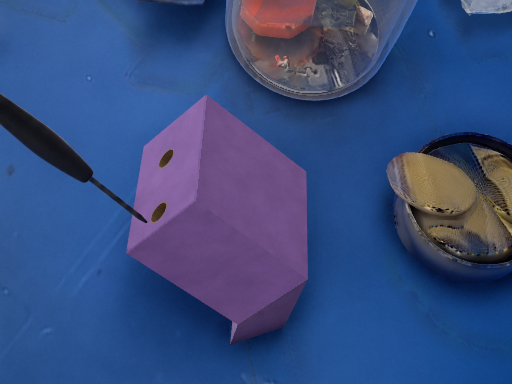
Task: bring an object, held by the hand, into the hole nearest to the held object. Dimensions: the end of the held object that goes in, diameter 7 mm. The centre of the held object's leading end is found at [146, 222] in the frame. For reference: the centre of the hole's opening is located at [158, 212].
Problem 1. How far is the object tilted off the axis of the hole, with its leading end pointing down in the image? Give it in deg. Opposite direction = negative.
4

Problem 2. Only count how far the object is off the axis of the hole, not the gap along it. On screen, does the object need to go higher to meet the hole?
Yes

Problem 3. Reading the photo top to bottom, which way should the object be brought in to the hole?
Toward the top

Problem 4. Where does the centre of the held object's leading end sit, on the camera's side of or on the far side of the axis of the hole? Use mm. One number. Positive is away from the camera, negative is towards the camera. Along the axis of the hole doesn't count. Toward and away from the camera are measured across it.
-5.4

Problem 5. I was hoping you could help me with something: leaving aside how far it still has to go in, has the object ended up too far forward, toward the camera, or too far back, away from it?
forward

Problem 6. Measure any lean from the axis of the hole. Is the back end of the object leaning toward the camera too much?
No

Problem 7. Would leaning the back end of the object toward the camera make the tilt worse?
No
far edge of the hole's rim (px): [154, 209]
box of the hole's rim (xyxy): [151, 202, 166, 222]
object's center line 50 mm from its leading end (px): [27, 129]
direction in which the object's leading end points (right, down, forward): [0.69, 0.59, 0.42]

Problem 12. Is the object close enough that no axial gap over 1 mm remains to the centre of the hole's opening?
no
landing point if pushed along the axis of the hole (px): [155, 228]
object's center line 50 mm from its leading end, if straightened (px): [22, 139]
